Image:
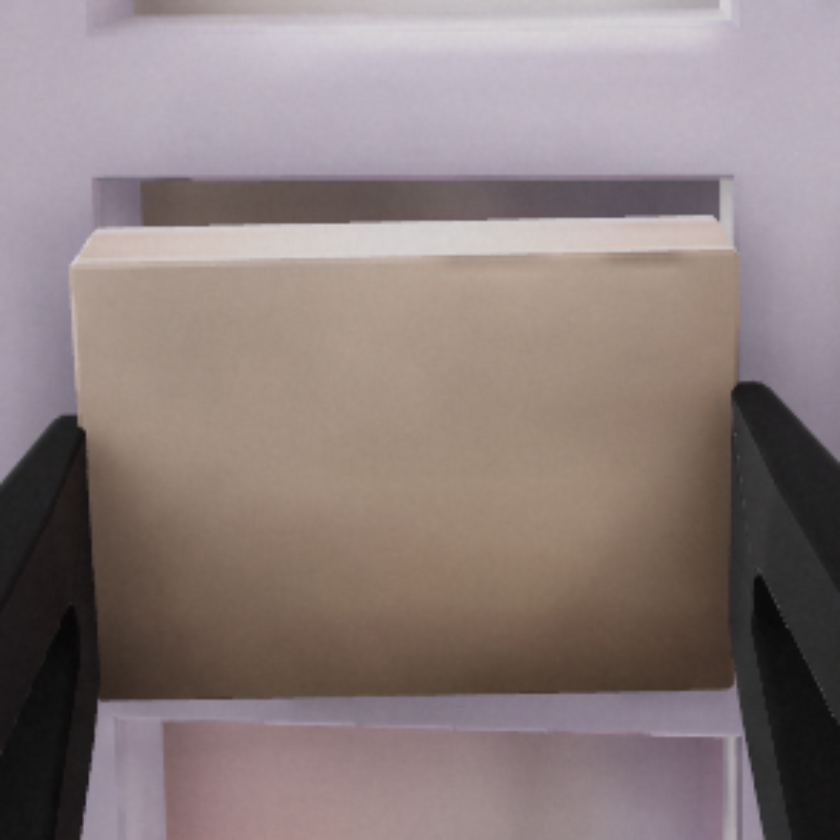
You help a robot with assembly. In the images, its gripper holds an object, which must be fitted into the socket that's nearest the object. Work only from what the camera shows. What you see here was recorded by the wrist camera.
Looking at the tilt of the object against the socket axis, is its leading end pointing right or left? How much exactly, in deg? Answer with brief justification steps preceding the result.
Leading end at (409, 431)
10 mm back along its center line: (408, 483)
If it were straight, that would be at (396, 474)
The difference has a component of 14.2 px right
At about 12.59 px/mm, that's 14.2 / 12.59 = 1.1 mm
Its tail end leans asin(1.1 / 10) = 6° that way, so its leading end points left
So: 6° left

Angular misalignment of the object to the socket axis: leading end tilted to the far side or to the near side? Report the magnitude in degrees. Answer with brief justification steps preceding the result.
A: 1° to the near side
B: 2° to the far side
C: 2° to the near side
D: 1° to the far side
Leading end at (409, 431)
10 mm back along its center line: (408, 483)
If it were straight, that would be at (396, 474)
The difference has a component of 4.9 px to the far side
At about 12.04 px/mm, that's 4.9 / 12.04 = 0.4 mm
Its tail end leans asin(0.4 / 10) = 2° that way, so its leading end points to the near side
So: C

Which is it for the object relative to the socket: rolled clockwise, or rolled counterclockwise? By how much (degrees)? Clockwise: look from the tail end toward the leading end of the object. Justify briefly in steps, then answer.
Across its leading end, its midline runs from (104, 437) to (715, 425)
Matched to the socket, that would run from (104, 438) to (715, 424)
So it's rolled about 0°
So: 0°
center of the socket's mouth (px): (414, 406)
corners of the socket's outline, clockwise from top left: (95, 179), (736, 177), (738, 636), (114, 620)
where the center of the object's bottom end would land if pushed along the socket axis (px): (416, 410)
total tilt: 7°
